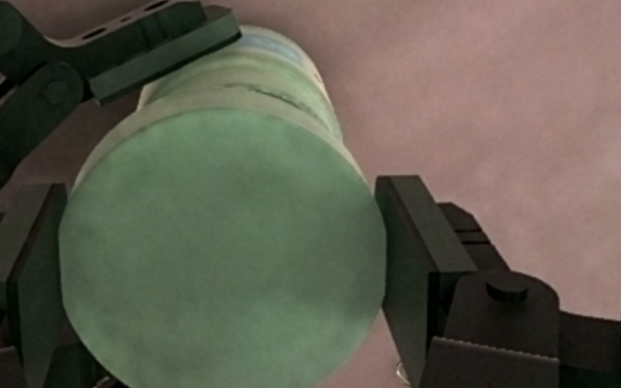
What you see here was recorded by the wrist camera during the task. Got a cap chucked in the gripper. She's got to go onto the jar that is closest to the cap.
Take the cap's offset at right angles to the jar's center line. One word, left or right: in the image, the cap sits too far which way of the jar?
left
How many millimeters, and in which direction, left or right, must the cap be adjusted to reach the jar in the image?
3.2 mm, right
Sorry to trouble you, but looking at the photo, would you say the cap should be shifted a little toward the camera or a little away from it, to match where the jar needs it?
away
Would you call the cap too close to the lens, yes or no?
Yes
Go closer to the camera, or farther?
Farther.
